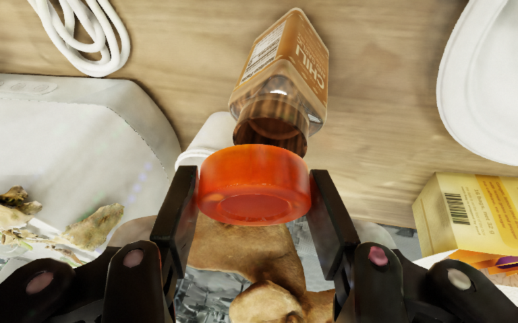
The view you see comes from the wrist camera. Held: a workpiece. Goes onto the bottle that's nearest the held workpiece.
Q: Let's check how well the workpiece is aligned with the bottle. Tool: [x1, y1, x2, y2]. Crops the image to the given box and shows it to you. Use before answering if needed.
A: [190, 40, 390, 240]
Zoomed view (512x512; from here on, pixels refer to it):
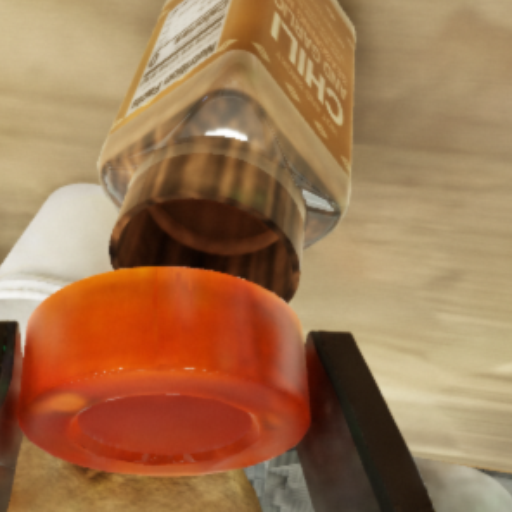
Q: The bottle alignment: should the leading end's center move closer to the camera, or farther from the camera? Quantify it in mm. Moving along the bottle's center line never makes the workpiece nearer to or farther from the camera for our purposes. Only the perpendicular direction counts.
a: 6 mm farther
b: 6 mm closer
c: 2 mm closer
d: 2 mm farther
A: a
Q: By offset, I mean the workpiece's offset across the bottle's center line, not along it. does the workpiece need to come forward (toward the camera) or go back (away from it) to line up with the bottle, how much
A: back, 6 mm
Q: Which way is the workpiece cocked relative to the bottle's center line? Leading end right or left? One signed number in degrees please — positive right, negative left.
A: -12
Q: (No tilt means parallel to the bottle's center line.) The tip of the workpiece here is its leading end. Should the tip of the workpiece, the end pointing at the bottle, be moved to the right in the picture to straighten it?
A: Yes
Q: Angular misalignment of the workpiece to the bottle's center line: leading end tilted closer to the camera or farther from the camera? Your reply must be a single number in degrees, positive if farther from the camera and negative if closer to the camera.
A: -7
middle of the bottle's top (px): (202, 267)
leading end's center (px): (165, 345)
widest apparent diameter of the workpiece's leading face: 276 px
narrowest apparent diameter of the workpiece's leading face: 136 px
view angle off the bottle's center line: 47 deg
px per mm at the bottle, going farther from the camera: 3.6
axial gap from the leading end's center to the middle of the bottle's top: 24 mm
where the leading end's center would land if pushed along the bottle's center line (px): (191, 243)
